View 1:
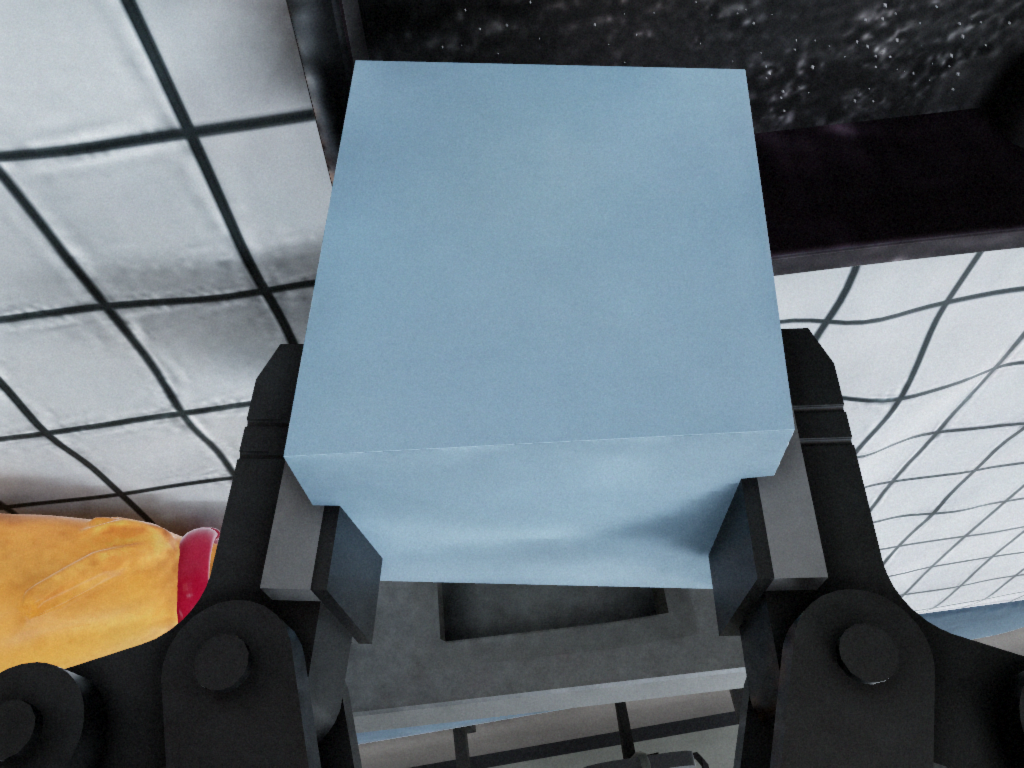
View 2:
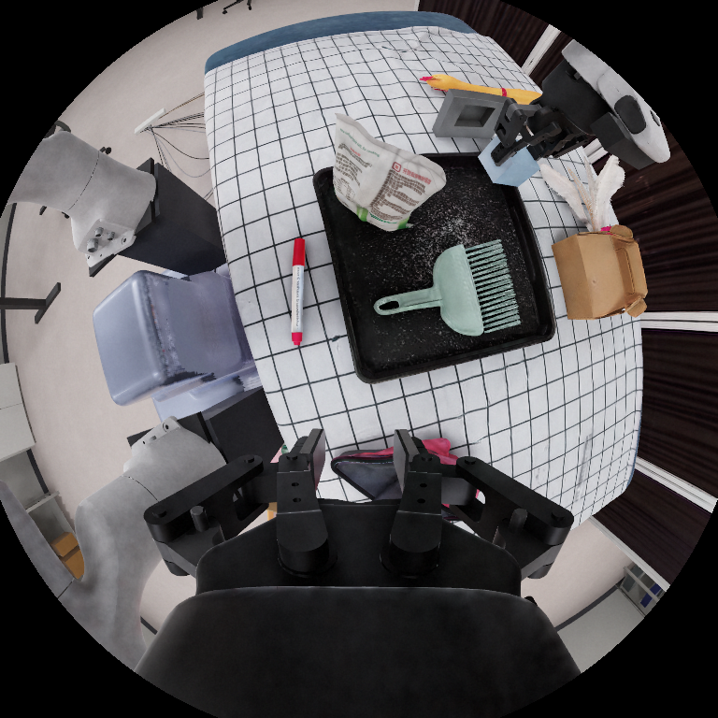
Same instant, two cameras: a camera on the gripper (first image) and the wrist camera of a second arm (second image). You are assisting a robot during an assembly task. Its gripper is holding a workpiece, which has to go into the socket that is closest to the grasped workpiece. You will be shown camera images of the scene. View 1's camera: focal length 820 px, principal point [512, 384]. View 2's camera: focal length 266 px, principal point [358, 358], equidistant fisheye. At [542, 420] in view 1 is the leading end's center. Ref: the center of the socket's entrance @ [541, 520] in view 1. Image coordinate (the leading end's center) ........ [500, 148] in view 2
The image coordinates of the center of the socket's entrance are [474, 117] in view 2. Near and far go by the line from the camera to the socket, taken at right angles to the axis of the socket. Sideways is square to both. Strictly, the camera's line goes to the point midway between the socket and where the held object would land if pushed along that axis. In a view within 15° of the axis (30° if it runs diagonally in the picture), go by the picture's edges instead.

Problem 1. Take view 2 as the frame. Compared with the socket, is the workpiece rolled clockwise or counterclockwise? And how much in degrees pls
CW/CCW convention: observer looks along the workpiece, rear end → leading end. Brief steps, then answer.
Across its leading end, its midline runs from [491, 158] to [511, 137]
Matched to the socket, that would run from [493, 159] to [509, 137]
So it's rolled about 8° clockwise
Answer: clockwise, 8 deg
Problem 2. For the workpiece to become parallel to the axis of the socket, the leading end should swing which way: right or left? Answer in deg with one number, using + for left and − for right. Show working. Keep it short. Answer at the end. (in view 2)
Leading end at [500, 148]
30 mm back along its center line: [510, 165]
If it were straight, that would be at [509, 166]
The difference has a component of 1.2 px right
At about 0.7 px/mm, that's 1.2 / 0.7 = 1.7 mm
Its rear end leans asin(1.7 / 30) = 3° that way, so its leading end points left
Answer: -3
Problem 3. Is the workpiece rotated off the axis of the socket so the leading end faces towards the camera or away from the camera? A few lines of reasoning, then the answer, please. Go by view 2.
If it were straight, the workpiece would be seen about 60° from end-on
It's seen about 59° from end-on
Its rear end leans 60 - 59 = 1° towards the camera, so its leading end points away from the camera
Answer: away
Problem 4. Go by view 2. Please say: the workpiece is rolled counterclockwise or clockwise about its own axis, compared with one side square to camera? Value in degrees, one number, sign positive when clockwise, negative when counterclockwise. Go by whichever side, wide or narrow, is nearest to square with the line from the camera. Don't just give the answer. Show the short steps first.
Across its leading end, its midline runs from [491, 158] to [511, 137]
Square to the camera, that would run from [485, 155] to [516, 141]
So it's rolled about 36° counterclockwise
Answer: -36
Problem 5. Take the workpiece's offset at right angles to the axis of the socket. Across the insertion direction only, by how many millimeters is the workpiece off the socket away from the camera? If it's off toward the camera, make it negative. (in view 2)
-8.8 mm
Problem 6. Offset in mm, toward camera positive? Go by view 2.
8.8 mm
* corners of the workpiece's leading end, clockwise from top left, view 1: [395, 283], [696, 286], [723, 590], [358, 580]
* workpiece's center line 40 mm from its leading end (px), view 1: [542, 264]
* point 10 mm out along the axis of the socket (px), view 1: [541, 503]
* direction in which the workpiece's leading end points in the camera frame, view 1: [0.03, 0.47, 0.88]
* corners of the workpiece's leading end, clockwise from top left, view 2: [497, 134], [524, 141], [504, 161], [477, 156]
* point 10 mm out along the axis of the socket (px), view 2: [477, 121]
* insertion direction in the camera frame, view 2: [-0.24, -0.97, -0.09]
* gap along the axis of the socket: 74.3 mm
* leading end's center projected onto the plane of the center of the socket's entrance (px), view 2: [479, 111]
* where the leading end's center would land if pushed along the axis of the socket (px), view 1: [538, 578]
